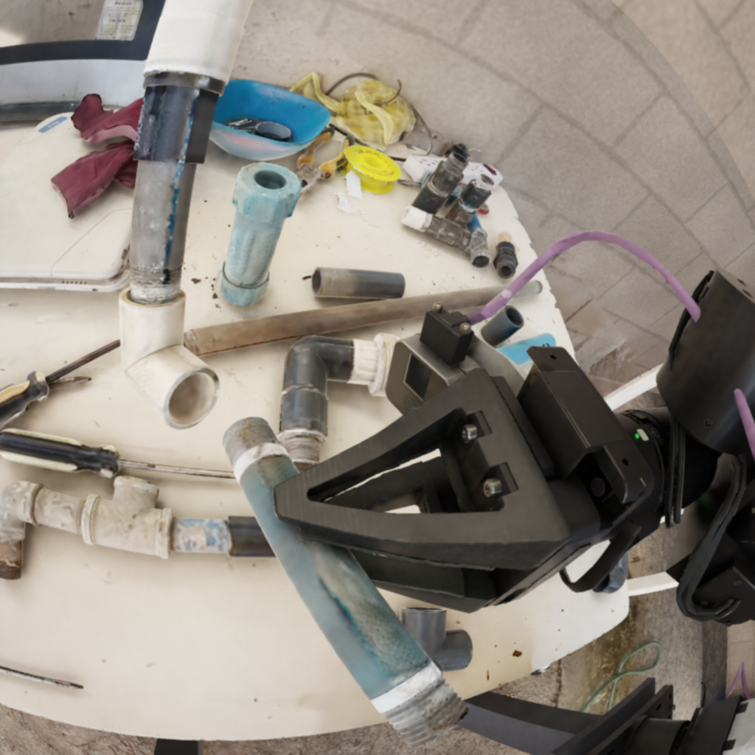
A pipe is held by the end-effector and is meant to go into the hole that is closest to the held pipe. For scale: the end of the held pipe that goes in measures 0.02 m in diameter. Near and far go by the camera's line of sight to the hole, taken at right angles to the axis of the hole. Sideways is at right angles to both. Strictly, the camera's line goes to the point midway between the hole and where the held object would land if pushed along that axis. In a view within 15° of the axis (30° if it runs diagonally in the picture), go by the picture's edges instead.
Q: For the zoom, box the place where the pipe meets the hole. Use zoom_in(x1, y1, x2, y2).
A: zoom_in(130, 250, 510, 630)
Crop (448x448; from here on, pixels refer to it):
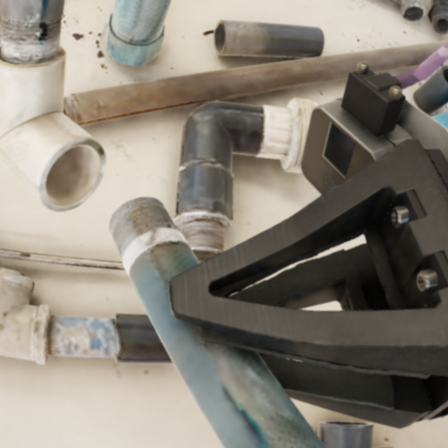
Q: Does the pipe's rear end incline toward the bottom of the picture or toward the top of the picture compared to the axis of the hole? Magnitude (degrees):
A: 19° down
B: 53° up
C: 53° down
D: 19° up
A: A
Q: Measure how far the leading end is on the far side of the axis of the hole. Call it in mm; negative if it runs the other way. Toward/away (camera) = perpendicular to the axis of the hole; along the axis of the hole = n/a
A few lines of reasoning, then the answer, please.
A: Leading end at (136, 218), hole at (74, 176)
Gap along the axis ≈ 17.7 mm
Pushed straight in, it lands at (104, 191)
Its miss has a component of 32.9 px further from the camera
Scale that way ≈ 1.89 px/mm
Offset = 32.9 / 1.89 = 17.4 mm
So: 17.4
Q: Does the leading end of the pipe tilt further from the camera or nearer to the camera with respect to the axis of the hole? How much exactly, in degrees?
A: 9° further
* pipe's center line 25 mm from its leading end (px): (167, 277)
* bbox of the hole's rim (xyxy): [47, 146, 99, 204]
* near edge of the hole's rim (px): (56, 161)
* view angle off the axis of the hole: 48°
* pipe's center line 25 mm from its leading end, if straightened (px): (191, 261)
